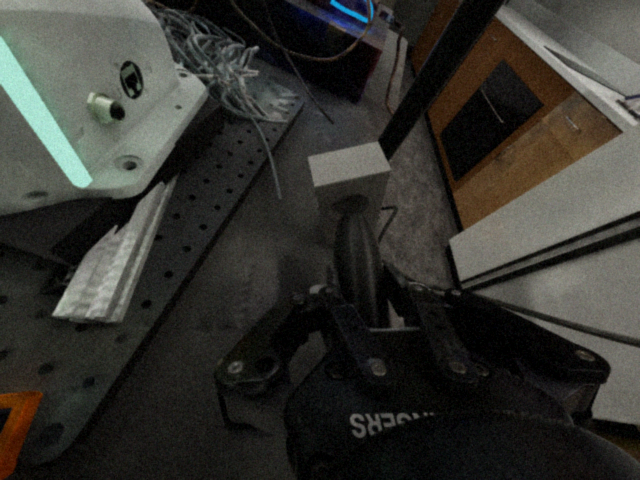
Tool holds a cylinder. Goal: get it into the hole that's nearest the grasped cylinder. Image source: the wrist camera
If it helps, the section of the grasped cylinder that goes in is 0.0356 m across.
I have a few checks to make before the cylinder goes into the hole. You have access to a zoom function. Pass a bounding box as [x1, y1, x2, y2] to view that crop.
[270, 190, 470, 390]
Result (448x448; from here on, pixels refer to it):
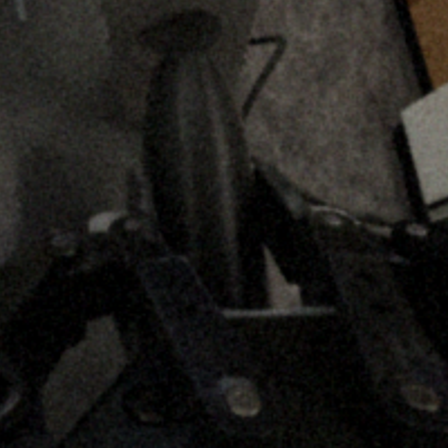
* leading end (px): (185, 64)
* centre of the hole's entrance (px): (177, 40)
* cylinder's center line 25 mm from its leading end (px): (191, 124)
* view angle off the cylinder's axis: 64 degrees
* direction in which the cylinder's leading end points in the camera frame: [-0.04, -0.93, 0.36]
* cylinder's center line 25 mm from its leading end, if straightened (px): (202, 120)
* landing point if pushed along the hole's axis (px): (177, 40)
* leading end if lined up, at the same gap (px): (185, 64)
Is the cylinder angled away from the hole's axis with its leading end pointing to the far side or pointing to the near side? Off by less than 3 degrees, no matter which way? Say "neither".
near side
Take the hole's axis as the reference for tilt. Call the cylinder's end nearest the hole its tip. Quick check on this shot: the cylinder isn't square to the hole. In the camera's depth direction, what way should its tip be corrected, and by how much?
Away from the camera, 4°
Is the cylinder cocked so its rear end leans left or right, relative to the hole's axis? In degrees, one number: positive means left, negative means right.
+10
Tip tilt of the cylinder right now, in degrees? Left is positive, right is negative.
-10°
